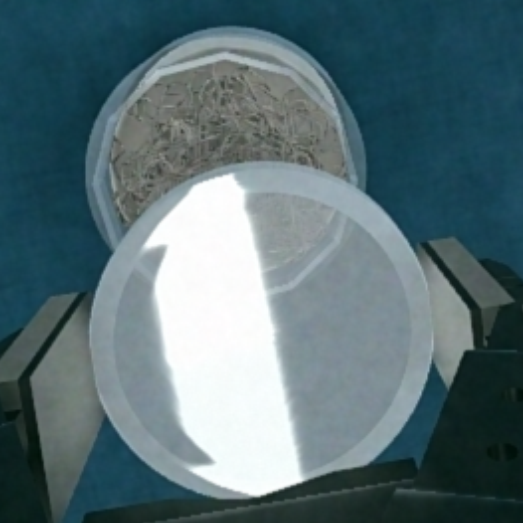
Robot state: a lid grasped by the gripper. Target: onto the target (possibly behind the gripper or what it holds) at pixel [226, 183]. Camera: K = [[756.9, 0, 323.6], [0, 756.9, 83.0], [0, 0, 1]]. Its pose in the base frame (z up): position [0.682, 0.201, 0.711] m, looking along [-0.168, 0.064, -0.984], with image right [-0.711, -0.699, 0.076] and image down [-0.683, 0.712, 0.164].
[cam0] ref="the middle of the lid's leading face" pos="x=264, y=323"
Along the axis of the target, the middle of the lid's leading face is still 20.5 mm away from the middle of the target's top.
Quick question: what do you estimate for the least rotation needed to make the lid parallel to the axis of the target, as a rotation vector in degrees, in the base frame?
[-4, -3, 0]
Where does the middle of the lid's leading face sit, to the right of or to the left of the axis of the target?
right
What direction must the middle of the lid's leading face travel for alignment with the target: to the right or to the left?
left
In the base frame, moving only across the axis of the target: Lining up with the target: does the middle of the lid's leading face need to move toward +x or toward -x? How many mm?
+x, 19.7 mm
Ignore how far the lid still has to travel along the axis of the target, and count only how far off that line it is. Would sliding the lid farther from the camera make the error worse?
Yes
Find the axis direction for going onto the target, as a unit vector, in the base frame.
[0.00, 0.00, -1.00]
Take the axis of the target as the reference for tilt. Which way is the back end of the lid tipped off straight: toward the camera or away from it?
The back end is tipped toward the camera.
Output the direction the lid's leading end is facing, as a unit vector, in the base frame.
[-0.05, 0.07, -1.00]
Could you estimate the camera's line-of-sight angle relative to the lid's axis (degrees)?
22°
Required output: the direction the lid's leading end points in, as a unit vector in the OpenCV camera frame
[-0.09, -0.08, 0.99]
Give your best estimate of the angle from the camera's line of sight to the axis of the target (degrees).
17°
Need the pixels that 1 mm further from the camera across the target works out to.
4.7
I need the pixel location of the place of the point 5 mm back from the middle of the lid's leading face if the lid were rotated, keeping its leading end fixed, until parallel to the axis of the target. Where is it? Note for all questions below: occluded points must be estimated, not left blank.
x=264, y=336
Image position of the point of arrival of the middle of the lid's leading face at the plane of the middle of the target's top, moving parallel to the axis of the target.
x=264, y=276
